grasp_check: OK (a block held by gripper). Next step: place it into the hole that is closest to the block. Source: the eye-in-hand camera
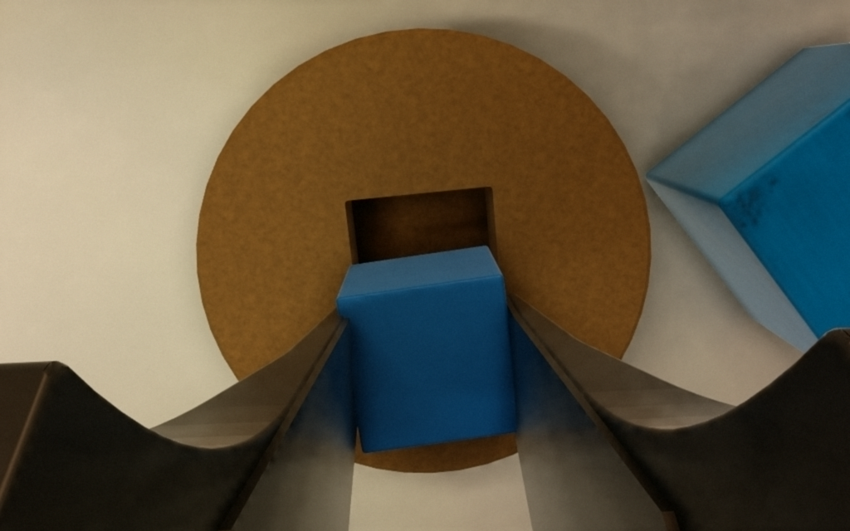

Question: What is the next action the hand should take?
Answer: Twist the block 3 degrees clockwise, as seen from its back end. Shift the block 1 mm left and 12 mm up in the image. Then guide it straight in.
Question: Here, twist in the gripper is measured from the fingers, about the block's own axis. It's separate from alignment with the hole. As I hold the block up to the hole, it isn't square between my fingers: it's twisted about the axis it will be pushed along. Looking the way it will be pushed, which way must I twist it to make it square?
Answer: Clockwise
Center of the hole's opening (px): [425, 265]
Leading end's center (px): [428, 322]
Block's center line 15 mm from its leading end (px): [429, 343]
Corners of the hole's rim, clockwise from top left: [344, 200], [492, 186], [503, 328], [361, 342]
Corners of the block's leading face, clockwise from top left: [348, 264], [487, 244], [505, 377], [370, 396]
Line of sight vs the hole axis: 13 degrees
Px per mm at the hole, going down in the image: 4.7
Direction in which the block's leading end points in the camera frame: [-0.01, -0.21, 0.98]
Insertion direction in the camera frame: [-0.03, -0.22, 0.97]
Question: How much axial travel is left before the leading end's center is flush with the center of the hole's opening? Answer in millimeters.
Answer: Can't tell exactly from nearly end-on: about 0 to 11 mm. A side view would help.
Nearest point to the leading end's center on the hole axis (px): [425, 266]
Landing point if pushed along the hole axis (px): [428, 321]
